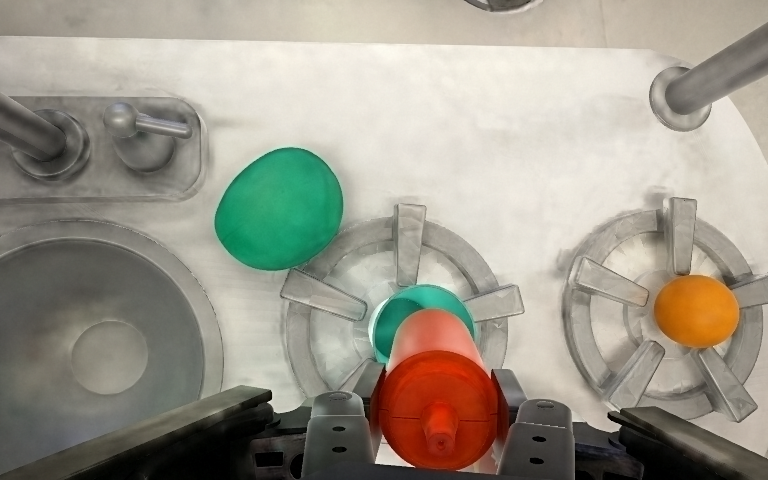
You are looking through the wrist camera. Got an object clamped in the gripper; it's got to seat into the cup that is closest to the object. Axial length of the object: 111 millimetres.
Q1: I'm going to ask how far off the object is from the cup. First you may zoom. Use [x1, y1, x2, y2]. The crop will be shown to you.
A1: [230, 110, 600, 480]
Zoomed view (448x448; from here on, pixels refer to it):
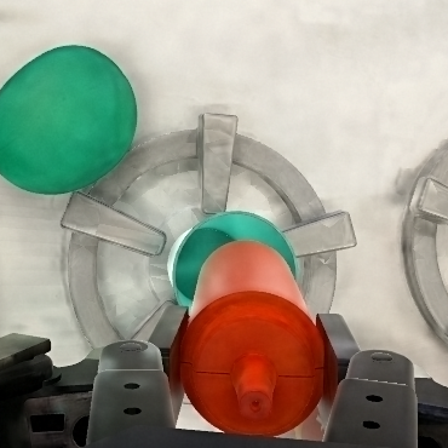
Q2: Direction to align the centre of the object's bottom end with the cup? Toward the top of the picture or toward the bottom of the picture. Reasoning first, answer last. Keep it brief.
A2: Leading end at [245, 287], cup at [236, 275]
Gap along the axis ≈ 10.3 mm
Pushed straight in, it lands at [239, 285]
Its miss has a component of 9.6 px toward the bottom of the picture
Scale that way ≈ 2.69 px/mm
Offset = 9.6 / 2.69 = 3.6 mm
Final answer: Up
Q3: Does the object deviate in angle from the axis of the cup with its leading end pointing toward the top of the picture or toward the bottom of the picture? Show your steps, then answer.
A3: Leading end at [245, 287]
50 mm back along its center line: [249, 325]
If it were straight, that would be at [283, 302]
The difference has a component of 22.5 px toward the bottom of the picture
At about 3.55 px/mm, that's 22.5 / 3.55 = 6.3 mm
Its tail end leans asin(6.3 / 50) = 7° that way, so its leading end points toward the top of the picture
Final answer: Up
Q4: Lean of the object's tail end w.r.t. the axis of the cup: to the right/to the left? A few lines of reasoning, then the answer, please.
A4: Leading end at [245, 287]
50 mm back along its center line: [249, 325]
If it were straight, that would be at [283, 302]
The difference has a component of 33.9 px to the left
At about 3.39 px/mm, that's 33.9 / 3.39 = 10.0 mm
Its tail end leans asin(10.0 / 50) = 12° that way, so its leading end points to the right
Final answer: Left
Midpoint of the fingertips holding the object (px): [252, 349]
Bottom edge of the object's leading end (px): [245, 335]
